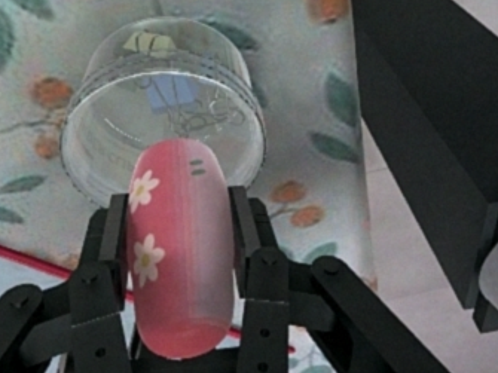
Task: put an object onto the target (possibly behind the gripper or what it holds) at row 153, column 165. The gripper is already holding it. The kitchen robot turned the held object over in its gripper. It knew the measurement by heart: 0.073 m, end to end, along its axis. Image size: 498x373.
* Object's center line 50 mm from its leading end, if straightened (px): (173, 265)
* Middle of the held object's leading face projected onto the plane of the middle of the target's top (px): (177, 143)
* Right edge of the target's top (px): (266, 154)
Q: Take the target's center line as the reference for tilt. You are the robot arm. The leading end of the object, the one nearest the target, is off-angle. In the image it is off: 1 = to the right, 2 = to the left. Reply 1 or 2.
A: 2
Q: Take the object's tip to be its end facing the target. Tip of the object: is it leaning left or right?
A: Left.
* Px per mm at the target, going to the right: 2.2
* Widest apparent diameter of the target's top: 208 px
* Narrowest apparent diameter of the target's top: 157 px
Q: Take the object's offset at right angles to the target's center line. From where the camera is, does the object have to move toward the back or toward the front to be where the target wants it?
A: back
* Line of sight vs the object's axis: 54 degrees
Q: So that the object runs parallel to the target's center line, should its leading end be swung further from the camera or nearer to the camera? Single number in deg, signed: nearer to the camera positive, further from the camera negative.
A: -11
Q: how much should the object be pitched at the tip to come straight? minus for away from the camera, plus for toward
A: -11°
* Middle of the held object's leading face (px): (176, 163)
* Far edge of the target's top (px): (163, 223)
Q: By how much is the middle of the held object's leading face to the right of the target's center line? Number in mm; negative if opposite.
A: 5
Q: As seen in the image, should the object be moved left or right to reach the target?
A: Left
